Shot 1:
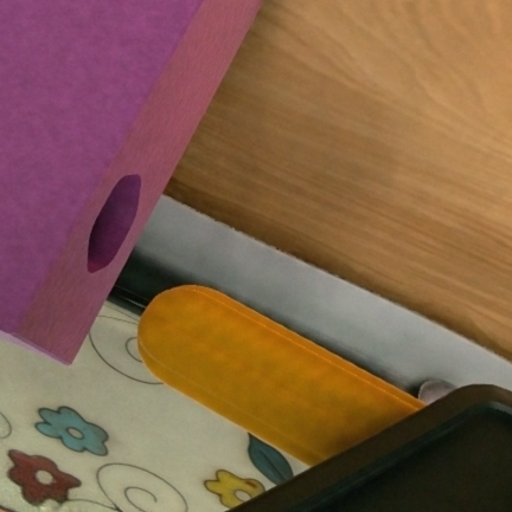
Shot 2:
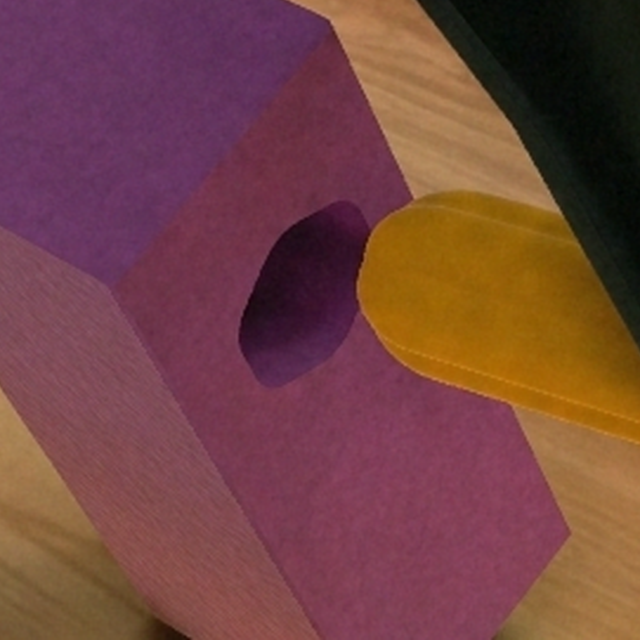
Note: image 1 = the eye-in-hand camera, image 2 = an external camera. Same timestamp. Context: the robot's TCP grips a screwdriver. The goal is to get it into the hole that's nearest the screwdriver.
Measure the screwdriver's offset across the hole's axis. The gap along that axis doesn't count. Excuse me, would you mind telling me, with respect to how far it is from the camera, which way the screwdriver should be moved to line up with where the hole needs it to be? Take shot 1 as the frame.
Farther from the camera
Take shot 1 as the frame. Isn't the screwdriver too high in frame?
No
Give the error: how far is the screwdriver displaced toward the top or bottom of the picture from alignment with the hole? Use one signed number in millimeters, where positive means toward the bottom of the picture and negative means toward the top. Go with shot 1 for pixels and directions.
+11.5 mm
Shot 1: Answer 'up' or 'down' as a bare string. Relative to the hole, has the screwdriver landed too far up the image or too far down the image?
down
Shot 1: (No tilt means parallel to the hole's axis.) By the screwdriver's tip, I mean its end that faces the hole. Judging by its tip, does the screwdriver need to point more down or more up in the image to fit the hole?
down
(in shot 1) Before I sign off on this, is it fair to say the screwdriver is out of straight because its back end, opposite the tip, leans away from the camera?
No
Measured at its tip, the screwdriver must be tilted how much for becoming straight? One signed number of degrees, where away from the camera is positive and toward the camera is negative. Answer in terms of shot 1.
-8°
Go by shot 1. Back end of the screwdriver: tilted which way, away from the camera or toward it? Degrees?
Toward the camera, 8°
